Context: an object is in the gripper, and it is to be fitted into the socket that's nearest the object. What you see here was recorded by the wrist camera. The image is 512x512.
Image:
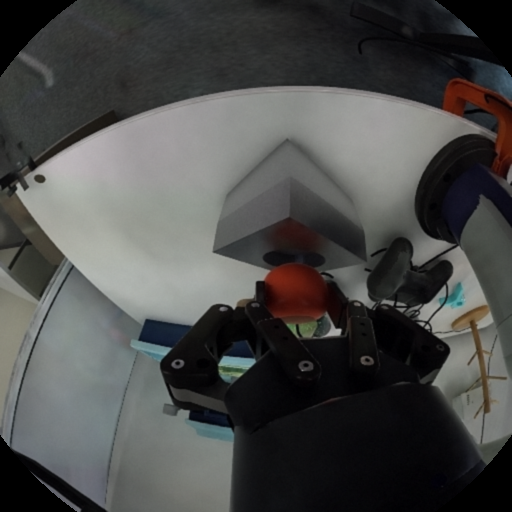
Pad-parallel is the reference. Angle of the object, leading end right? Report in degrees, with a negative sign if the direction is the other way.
0

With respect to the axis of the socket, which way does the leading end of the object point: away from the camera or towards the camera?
Away
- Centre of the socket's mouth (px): (294, 260)
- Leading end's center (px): (292, 270)
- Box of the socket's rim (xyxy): [262, 249, 325, 269]
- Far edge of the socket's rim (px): (293, 269)
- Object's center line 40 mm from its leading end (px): (294, 315)
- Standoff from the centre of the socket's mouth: 9.5 mm
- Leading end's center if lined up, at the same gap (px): (293, 270)
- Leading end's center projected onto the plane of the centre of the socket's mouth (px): (293, 260)
